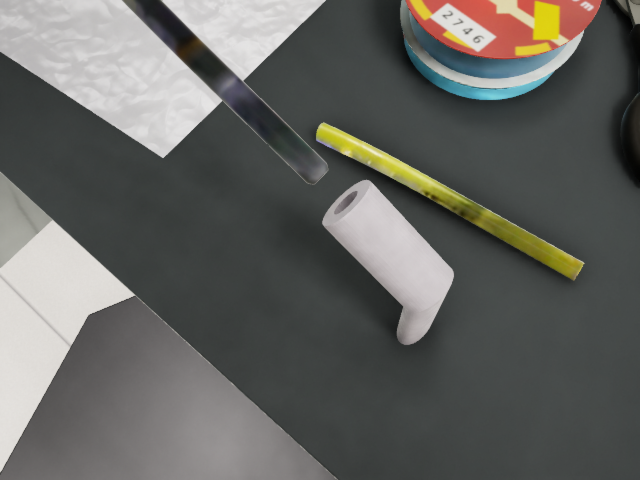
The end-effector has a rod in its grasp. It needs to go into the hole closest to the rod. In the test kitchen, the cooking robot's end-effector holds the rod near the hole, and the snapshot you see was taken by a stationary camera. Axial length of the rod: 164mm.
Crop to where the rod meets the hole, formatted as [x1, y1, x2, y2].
[240, 110, 400, 270]
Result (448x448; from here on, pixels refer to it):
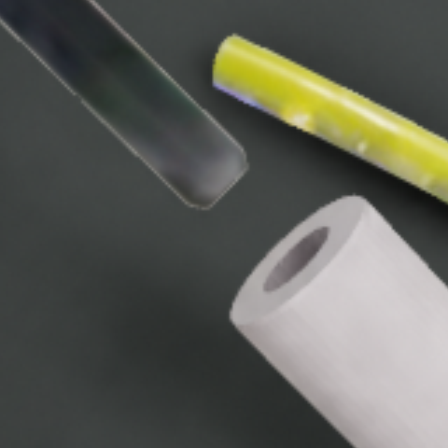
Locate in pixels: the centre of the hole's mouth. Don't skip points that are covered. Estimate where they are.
(296, 259)
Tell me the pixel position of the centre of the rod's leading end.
(227, 188)
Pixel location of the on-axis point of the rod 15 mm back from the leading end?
(118, 81)
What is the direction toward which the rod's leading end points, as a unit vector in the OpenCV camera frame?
[0.72, 0.70, 0.03]
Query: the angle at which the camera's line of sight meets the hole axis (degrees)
73.7 degrees
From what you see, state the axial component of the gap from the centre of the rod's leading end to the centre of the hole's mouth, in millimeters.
10.3 mm
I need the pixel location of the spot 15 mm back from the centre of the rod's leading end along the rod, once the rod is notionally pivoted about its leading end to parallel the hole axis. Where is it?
(121, 78)
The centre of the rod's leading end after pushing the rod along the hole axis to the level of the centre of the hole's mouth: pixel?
(297, 260)
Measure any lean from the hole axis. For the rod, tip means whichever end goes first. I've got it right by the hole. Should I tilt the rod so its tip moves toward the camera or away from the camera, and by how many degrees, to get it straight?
Tip away from the camera, 15.3°
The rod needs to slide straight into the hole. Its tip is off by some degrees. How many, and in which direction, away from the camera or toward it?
15.3 degrees, toward the camera.
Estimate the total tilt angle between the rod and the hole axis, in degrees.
15.4 degrees
